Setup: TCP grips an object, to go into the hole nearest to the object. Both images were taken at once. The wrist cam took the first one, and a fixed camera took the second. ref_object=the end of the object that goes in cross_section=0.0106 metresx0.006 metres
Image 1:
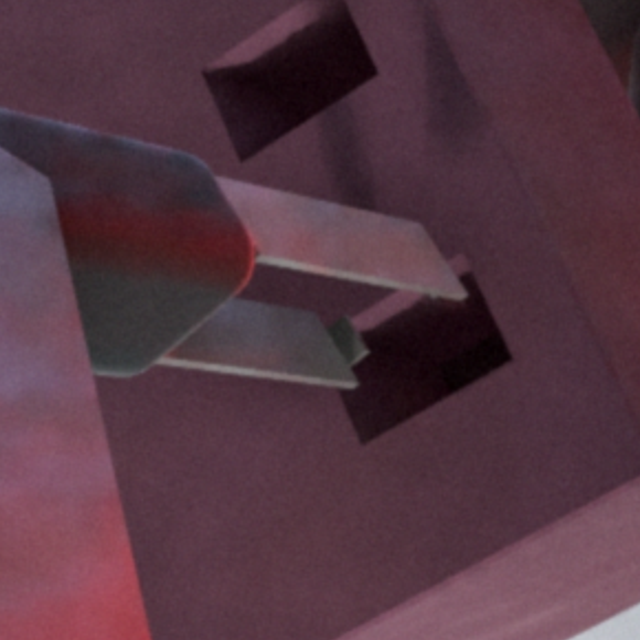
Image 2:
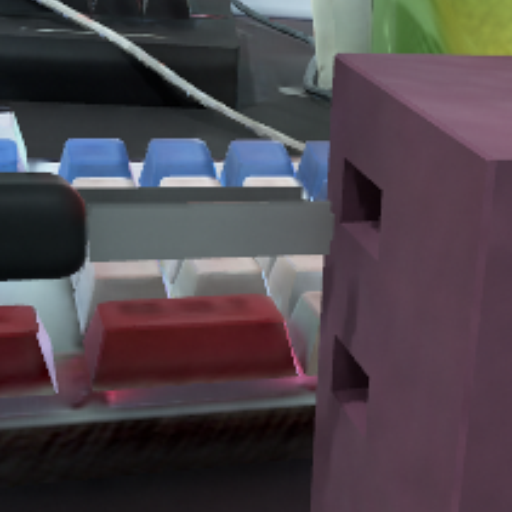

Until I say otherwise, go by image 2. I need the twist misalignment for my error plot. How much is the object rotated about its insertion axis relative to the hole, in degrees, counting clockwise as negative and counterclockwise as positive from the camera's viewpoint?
8°

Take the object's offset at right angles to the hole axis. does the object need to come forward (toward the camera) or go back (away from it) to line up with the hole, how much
forward, 2.2 mm

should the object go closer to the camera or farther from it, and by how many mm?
closer to the camera, 2.2 mm

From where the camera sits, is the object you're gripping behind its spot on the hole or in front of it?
Behind

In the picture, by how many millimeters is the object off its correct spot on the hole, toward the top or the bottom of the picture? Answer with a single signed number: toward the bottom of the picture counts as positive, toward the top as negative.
+1.1 mm

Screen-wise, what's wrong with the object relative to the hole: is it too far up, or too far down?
It's too far down on the screen.

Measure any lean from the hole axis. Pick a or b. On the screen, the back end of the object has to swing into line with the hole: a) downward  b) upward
a

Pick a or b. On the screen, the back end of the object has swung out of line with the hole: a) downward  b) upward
b

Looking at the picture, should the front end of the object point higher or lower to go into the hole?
higher
